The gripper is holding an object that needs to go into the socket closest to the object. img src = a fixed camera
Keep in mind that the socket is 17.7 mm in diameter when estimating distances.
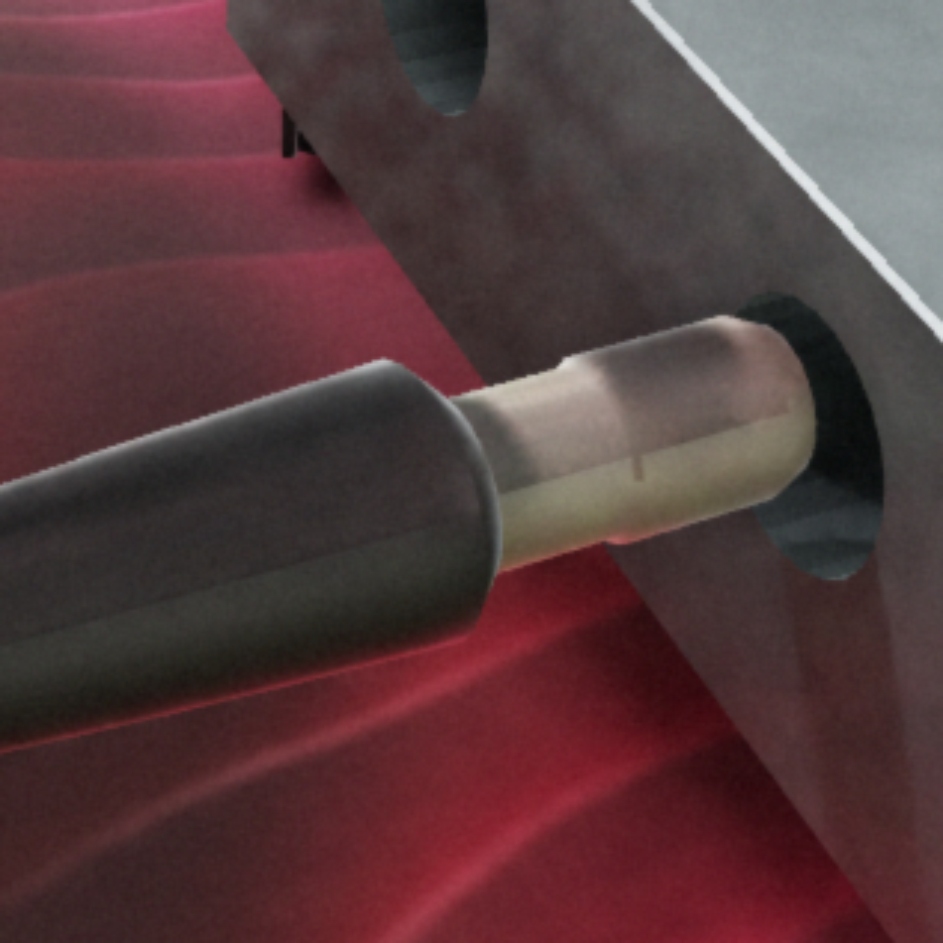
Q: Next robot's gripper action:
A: Shift the object 2.5 mm toward the bottom of the picture and 1.5 mm to the far side. Then slide it straight in.
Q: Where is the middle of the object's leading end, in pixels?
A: x=773, y=400
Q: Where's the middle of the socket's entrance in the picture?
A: x=798, y=436
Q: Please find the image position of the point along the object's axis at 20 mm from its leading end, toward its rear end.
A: x=471, y=483
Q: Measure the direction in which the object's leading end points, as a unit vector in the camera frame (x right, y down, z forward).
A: [0.88, -0.25, 0.41]
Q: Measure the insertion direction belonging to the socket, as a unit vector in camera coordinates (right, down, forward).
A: [0.88, -0.25, 0.42]
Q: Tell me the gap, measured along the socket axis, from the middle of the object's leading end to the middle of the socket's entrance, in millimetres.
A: 1.9 mm
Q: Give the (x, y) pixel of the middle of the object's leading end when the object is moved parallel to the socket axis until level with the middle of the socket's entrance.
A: x=799, y=392
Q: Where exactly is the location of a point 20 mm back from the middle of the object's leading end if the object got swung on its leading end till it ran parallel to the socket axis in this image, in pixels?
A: x=471, y=482
